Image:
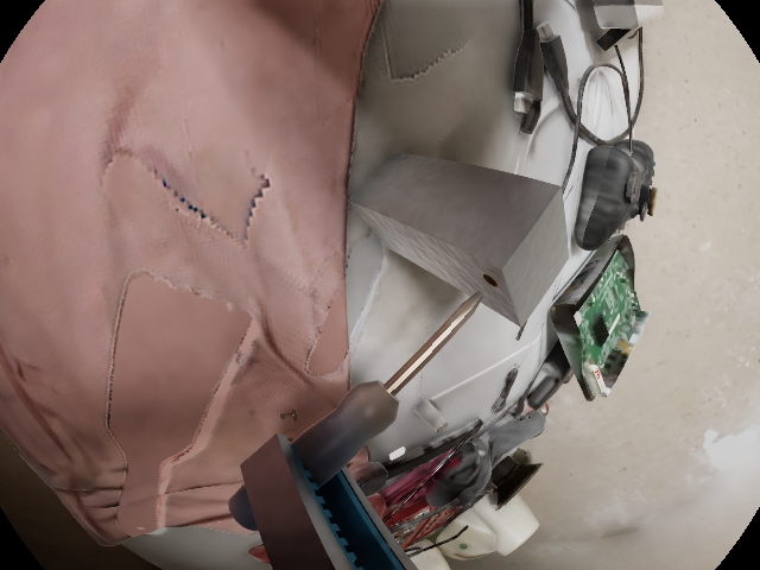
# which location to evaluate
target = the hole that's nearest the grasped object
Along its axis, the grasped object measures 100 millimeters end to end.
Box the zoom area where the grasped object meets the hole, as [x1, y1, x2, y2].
[380, 230, 520, 370]
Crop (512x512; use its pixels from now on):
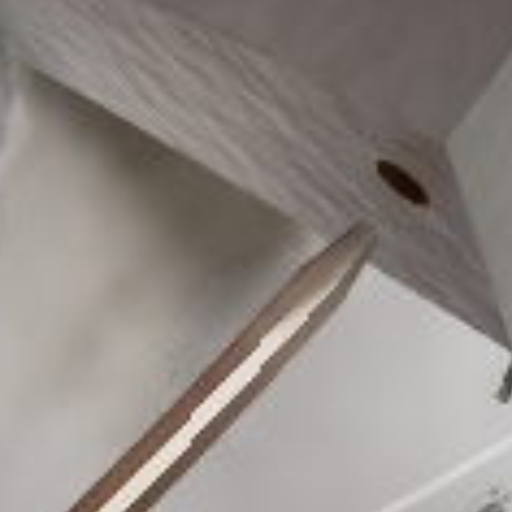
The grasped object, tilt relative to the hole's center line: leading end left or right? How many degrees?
Right, 2°
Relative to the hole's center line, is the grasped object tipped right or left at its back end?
Left
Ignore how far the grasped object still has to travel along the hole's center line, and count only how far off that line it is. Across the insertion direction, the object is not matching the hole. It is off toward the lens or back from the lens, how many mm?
Back from the lens, 8.1 mm.
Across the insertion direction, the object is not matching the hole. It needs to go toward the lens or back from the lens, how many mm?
Toward the lens, 8.1 mm.
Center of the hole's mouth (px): (402, 183)
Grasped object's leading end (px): (372, 227)
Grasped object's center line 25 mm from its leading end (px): (142, 476)
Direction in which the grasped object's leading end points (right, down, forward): [0.70, -0.71, 0.09]
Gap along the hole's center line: 1.4 mm
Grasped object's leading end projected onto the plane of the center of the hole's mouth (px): (384, 212)
